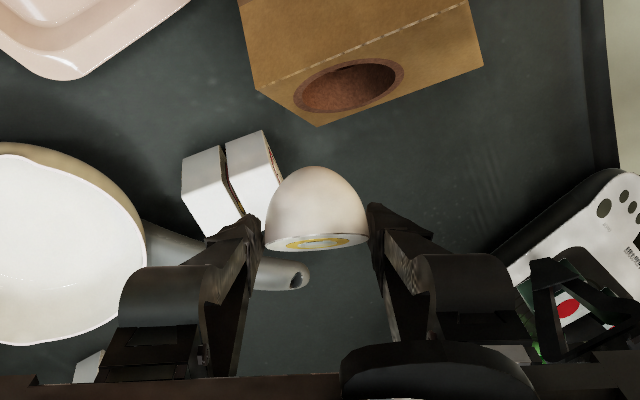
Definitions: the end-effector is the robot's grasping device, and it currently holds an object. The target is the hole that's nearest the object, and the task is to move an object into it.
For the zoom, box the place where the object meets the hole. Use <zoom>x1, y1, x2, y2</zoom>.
<zoom>120, 0, 480, 360</zoom>
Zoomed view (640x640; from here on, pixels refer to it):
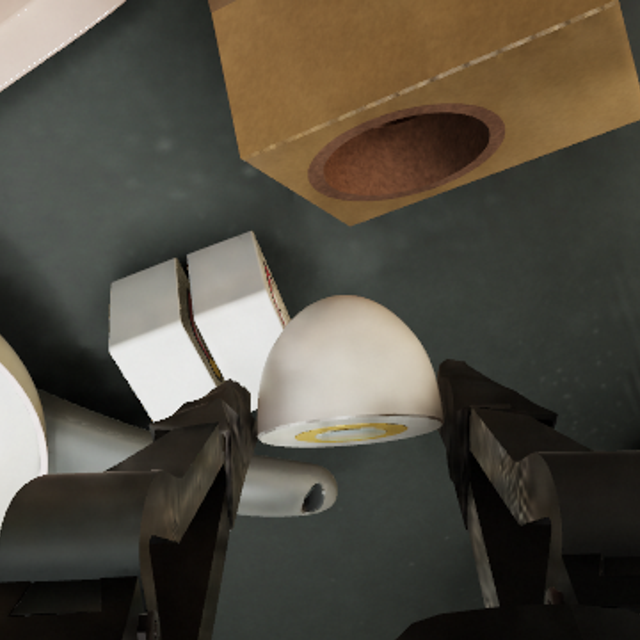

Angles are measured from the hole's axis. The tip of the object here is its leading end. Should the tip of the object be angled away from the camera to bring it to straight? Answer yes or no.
no

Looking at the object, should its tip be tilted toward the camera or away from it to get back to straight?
toward

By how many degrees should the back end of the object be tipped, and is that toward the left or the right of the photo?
7°, toward the right.

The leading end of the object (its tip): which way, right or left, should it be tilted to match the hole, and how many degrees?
Left, 7°
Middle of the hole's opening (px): (406,157)
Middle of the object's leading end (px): (340,298)
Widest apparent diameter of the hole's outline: 171 px
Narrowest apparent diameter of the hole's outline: 71 px
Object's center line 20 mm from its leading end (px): (347,388)
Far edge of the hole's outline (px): (409,190)
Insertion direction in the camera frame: [-0.21, -0.95, 0.21]
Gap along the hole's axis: 29.4 mm
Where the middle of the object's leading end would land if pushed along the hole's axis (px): (313,176)
